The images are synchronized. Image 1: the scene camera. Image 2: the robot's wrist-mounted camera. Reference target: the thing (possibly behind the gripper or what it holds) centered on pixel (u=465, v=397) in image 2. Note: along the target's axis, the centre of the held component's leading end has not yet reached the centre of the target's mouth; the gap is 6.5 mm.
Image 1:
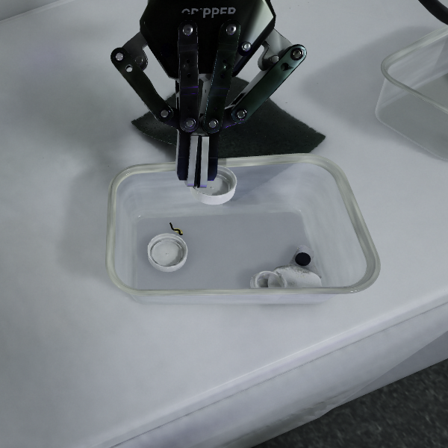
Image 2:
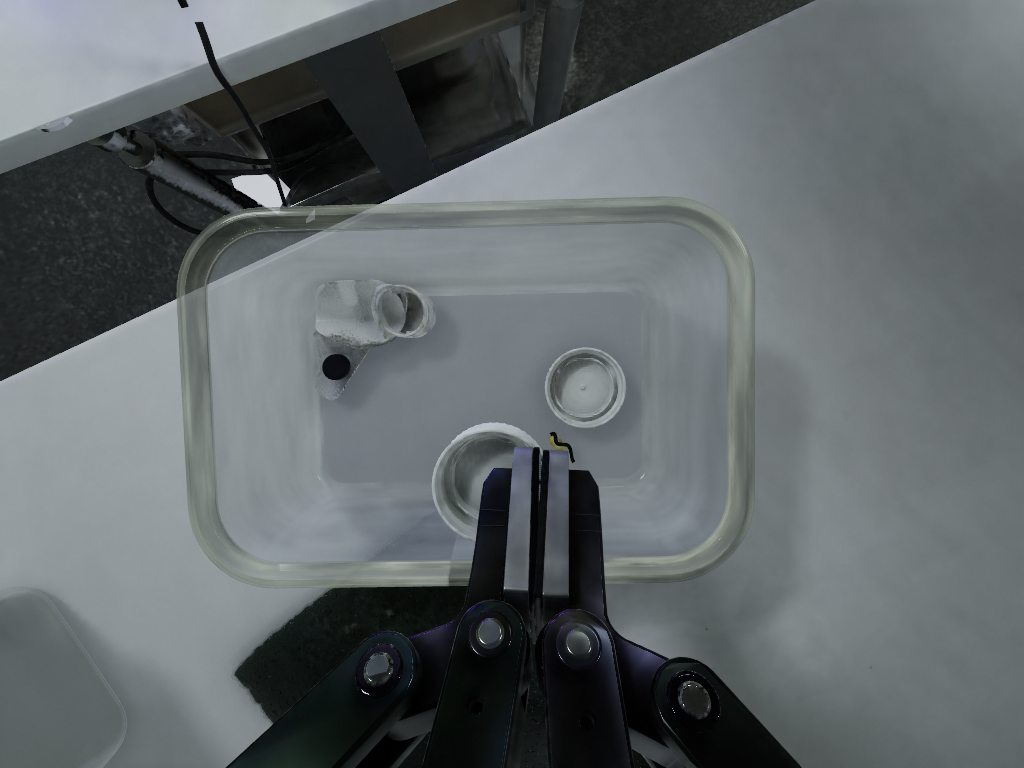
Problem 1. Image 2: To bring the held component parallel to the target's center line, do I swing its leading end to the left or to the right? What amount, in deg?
left, 1°
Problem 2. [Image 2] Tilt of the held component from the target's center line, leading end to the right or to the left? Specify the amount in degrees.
right, 1°
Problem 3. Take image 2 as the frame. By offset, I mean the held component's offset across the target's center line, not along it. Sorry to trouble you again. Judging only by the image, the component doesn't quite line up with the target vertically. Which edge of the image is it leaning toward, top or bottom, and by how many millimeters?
Bottom, 22.1 mm
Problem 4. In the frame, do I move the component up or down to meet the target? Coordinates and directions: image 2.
up
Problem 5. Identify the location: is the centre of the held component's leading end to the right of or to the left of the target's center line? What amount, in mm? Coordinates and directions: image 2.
right, 9.0 mm
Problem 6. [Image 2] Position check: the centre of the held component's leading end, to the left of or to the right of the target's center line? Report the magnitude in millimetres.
right, 9.0 mm
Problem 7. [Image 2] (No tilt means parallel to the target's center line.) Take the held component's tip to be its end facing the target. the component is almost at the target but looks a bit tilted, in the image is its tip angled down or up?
its tip is angled up.
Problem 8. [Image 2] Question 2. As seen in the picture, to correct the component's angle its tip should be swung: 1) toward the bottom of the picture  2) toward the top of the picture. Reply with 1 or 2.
1
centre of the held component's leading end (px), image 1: [212, 189]
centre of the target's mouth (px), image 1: [227, 218]
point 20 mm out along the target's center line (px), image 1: [230, 201]
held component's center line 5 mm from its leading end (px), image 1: [212, 184]
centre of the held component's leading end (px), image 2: [494, 475]
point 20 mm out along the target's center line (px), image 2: [455, 403]
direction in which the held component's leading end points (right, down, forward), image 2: [0.03, -0.12, 0.99]
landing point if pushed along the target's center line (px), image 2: [495, 470]
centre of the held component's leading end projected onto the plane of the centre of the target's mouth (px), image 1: [211, 194]
